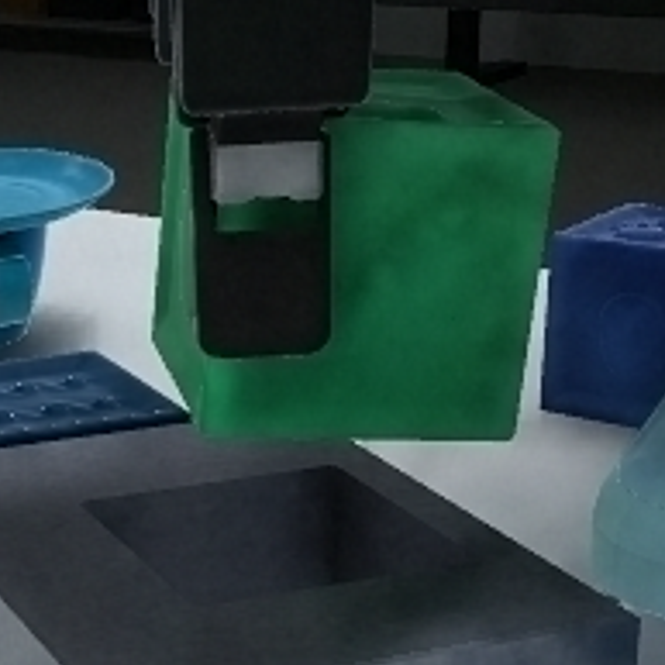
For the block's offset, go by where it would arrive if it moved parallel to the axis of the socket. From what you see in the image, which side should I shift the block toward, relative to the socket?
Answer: The left

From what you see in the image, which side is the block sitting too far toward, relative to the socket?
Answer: The right

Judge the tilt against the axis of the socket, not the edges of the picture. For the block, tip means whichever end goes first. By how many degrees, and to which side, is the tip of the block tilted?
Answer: 4° to the left
